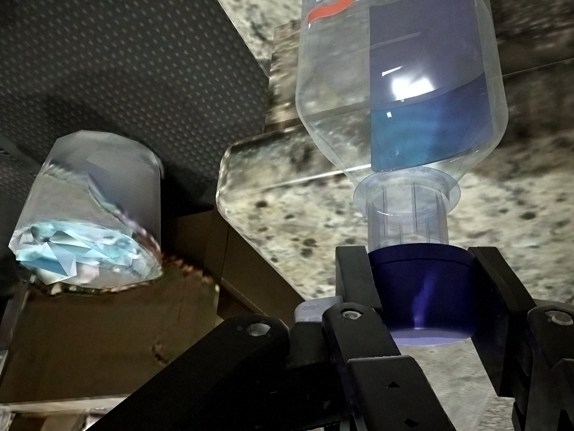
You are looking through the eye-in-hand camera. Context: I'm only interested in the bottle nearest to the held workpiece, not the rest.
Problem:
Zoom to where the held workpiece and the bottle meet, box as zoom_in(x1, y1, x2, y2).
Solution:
zoom_in(284, 130, 574, 420)
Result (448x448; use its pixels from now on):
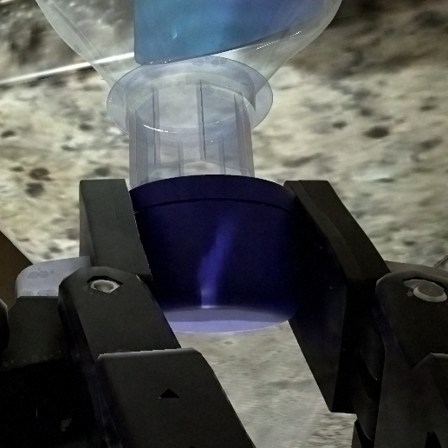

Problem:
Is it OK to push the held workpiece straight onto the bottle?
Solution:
No. Tilt the held workpiece's rear end 10.3° closer to the camera, pivoting on its leading end. Shift the held workpiece 2.0 mm left and 14.3 mm farther from the camera. Then guide it straight on.

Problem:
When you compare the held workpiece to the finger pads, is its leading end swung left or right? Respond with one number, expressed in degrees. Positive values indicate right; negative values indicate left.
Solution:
0.8
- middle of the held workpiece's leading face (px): x=204, y=201
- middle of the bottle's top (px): x=192, y=188
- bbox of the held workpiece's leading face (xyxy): [119, 174, 292, 224]
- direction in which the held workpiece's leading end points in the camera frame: [0.03, -0.93, 0.36]
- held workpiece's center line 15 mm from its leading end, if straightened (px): x=209, y=282
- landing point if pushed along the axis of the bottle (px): x=201, y=149
